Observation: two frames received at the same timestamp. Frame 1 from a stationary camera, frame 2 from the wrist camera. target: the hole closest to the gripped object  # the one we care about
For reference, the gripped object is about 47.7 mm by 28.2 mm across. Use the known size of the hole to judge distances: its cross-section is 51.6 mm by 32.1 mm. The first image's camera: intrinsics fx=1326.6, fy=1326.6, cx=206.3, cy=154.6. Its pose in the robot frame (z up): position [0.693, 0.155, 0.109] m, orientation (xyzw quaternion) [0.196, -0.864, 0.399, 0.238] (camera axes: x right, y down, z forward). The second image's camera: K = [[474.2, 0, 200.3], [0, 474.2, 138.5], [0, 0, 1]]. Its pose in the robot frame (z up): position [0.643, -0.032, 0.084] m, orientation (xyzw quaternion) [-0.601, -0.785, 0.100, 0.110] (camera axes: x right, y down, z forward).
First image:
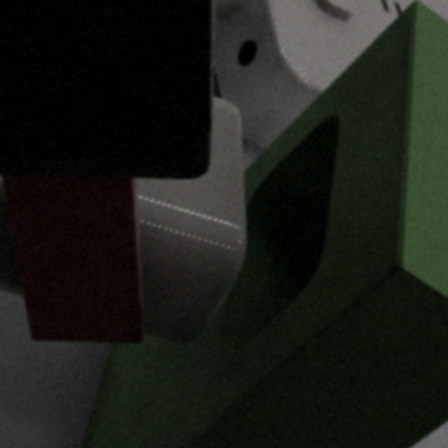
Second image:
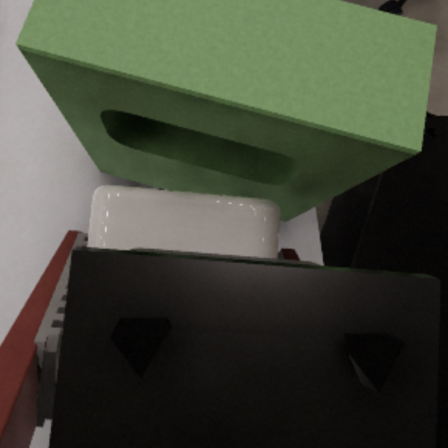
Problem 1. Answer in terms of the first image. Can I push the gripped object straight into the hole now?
Not yet. Swing the gripped object's back end 15 degrees up in the image, pivoting on its leading end. Shift the gripped object 4.9 mm up in the image and 3.9 mm toward the camera. Then guide it straight in.
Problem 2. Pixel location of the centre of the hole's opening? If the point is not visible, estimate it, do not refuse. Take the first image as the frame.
[279, 230]
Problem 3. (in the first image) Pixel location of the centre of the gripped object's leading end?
[218, 222]
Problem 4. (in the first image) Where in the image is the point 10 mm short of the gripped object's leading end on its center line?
[169, 207]
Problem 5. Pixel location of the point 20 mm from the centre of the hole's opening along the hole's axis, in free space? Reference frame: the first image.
[194, 175]
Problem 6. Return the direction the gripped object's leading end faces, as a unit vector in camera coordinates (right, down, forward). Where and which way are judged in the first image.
[0.92, 0.30, 0.27]
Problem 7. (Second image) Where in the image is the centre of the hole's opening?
[199, 151]
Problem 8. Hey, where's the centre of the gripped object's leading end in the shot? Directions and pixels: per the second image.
[188, 192]
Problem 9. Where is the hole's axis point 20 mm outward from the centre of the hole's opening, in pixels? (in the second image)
[178, 226]
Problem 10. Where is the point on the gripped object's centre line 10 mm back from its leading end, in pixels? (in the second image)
[185, 230]
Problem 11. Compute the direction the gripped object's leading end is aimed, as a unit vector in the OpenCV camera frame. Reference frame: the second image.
[0.09, -0.99, 0.11]
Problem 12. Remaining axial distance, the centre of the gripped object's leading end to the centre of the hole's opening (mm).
10.0 mm
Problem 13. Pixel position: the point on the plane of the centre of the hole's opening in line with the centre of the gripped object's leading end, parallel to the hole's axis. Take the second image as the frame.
[198, 157]
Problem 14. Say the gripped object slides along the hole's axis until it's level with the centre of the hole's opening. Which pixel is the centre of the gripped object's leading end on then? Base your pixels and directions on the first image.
[260, 249]
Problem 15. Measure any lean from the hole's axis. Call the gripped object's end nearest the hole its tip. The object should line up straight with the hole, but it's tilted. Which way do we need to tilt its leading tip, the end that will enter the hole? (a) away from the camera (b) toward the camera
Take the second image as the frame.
a
